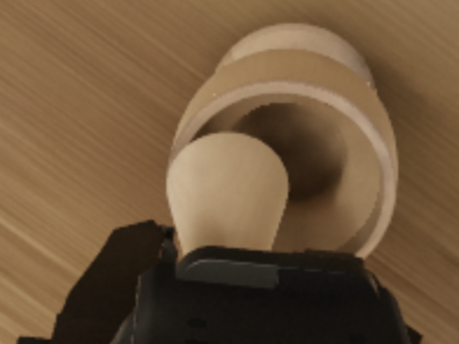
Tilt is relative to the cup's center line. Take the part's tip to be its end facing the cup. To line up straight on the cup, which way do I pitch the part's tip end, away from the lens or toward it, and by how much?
Away from the lens, 4°
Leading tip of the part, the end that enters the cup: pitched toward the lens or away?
Toward the lens
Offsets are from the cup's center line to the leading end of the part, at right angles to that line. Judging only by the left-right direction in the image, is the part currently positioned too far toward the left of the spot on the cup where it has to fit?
Yes
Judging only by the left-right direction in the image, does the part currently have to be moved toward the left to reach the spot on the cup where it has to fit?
No
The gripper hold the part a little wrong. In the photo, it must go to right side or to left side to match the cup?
Right side
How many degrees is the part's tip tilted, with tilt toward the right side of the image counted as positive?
-5°
